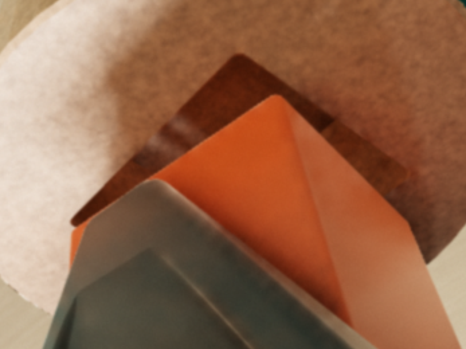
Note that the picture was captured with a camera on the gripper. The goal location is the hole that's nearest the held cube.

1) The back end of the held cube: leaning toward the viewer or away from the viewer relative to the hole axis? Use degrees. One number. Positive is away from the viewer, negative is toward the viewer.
1.9

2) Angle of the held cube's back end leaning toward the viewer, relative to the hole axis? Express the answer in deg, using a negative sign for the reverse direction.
-1.9

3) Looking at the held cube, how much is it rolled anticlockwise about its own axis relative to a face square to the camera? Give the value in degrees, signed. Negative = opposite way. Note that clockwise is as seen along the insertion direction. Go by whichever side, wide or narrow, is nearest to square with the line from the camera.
30.0

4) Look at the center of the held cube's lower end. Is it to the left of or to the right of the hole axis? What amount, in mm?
Left, 0.4 mm

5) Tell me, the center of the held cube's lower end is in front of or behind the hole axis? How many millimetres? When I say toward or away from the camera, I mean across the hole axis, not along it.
Behind, 2.0 mm

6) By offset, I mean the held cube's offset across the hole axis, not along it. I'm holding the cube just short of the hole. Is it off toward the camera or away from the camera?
It's off away from the camera.

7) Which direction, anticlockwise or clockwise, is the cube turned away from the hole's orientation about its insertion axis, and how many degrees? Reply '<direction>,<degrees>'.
clockwise,9.4
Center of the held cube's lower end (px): (245, 224)
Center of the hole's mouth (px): (243, 198)
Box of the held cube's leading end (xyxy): [67, 86, 408, 320]
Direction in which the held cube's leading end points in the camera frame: [-0.12, -0.67, 0.73]
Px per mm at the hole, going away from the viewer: 5.7
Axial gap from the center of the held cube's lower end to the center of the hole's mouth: 2.5 mm
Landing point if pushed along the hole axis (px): (242, 209)
